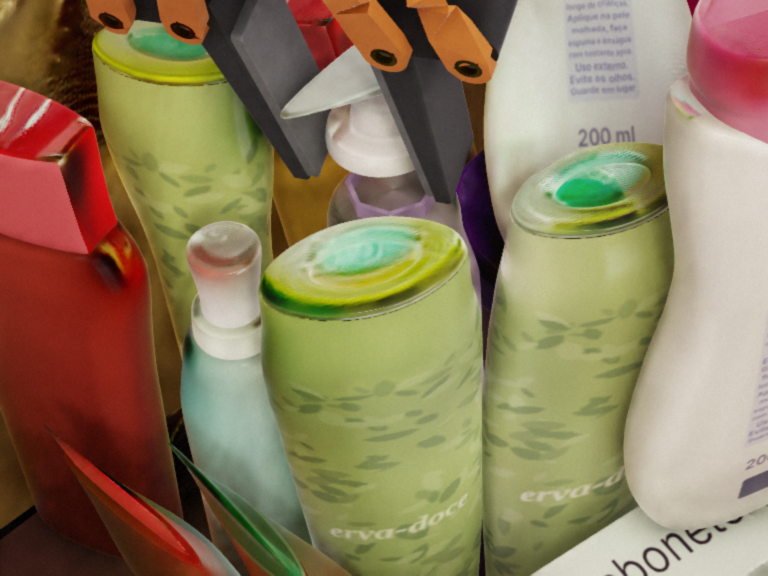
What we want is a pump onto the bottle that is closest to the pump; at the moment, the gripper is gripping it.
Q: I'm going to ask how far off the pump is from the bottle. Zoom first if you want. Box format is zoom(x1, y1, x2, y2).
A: zoom(300, 70, 530, 300)
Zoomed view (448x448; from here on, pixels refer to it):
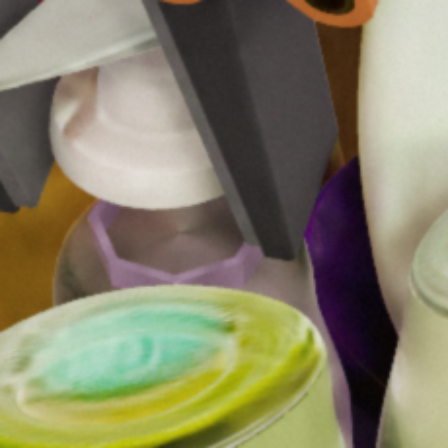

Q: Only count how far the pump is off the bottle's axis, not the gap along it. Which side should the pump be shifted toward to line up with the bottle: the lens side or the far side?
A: the far side

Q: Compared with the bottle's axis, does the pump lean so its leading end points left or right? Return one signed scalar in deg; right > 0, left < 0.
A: -1.2

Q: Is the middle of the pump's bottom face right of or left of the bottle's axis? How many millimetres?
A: 1.1 mm left

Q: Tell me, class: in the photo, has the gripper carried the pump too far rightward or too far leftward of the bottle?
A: It has carried it too far leftward.

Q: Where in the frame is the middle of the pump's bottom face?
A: (163, 136)

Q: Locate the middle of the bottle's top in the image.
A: (180, 215)

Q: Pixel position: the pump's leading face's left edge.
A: (50, 148)

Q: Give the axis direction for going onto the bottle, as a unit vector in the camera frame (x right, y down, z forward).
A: [0.09, 0.64, 0.76]

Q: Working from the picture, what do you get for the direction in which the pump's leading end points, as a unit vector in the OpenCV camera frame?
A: [0.07, 0.67, 0.74]

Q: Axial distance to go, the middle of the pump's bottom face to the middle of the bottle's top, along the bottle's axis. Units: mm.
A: 17.0 mm

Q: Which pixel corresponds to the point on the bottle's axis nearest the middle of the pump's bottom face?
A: (170, 129)

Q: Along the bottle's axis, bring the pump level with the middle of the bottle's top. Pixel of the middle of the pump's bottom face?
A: (173, 222)
